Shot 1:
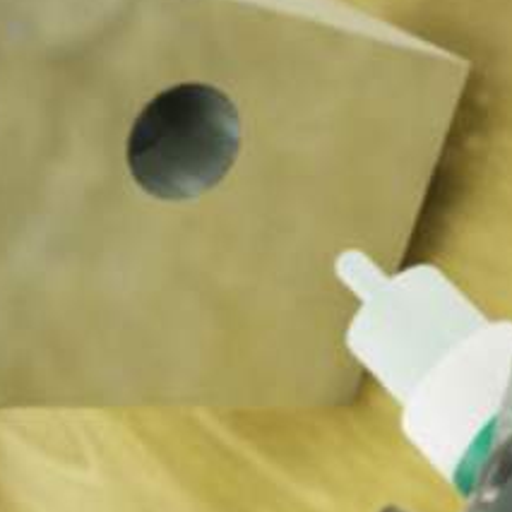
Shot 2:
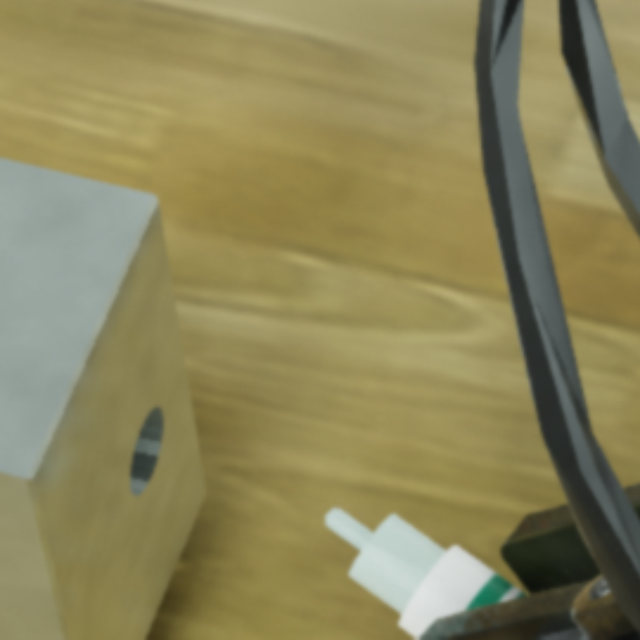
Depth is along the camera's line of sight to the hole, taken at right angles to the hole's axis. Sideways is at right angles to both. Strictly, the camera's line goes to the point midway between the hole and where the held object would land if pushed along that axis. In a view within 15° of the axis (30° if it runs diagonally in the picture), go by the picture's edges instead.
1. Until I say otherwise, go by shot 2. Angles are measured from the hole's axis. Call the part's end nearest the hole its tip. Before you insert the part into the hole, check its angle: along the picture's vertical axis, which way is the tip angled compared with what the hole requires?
Up

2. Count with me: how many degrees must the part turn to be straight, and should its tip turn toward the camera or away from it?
3.3 degrees, away from the camera.

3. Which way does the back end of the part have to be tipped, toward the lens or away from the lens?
Toward the lens

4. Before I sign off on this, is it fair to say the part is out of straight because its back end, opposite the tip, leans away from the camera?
Yes

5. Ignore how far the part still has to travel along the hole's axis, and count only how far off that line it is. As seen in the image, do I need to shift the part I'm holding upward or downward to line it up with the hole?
upward

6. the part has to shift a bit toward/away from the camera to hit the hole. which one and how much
toward, 0.8 mm
